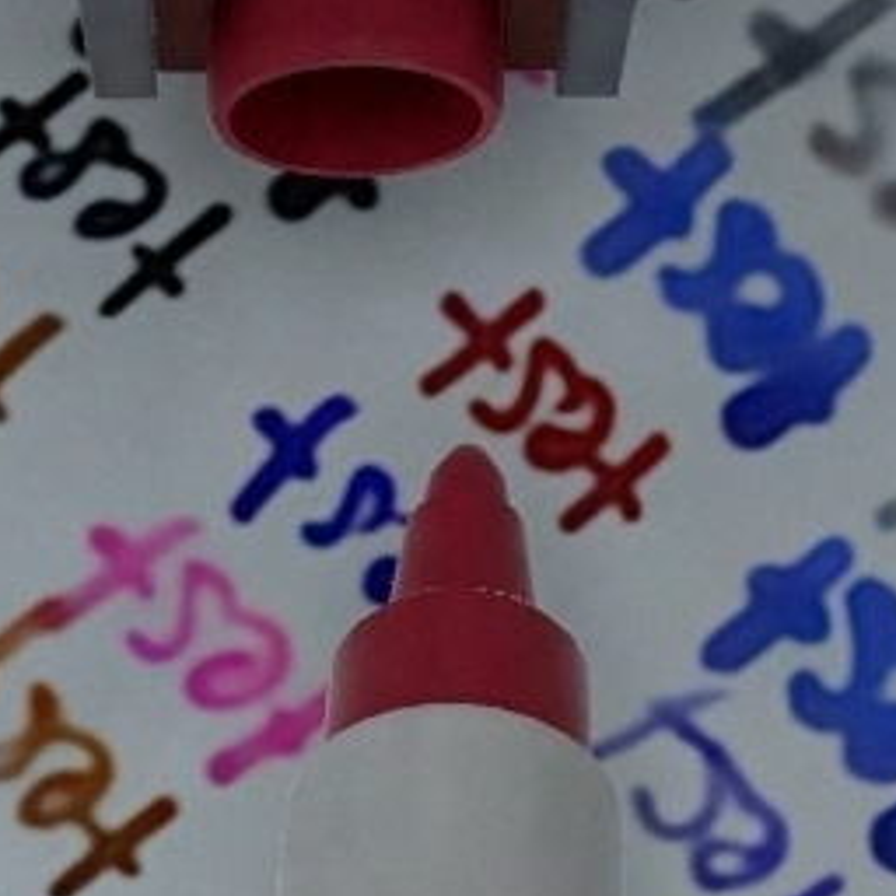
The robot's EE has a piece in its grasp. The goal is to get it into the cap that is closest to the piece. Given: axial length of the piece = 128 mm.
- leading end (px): (468, 448)
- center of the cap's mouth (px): (356, 120)
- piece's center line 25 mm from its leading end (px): (456, 789)
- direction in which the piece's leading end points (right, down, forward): [0.01, -0.74, 0.67]
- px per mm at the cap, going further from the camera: 7.6
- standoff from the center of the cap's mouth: 19 mm
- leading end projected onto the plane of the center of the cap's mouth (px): (457, 115)
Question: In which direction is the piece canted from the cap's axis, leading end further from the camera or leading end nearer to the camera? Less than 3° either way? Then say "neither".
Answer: further
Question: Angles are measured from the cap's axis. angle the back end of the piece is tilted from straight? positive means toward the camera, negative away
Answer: +30°
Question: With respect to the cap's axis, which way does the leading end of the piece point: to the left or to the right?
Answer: right
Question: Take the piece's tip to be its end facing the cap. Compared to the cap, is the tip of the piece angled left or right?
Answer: Right.
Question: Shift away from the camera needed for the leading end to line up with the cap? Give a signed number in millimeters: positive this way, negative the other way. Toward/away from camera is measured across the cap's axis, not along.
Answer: 0
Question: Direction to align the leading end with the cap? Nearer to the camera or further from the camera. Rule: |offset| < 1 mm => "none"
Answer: none
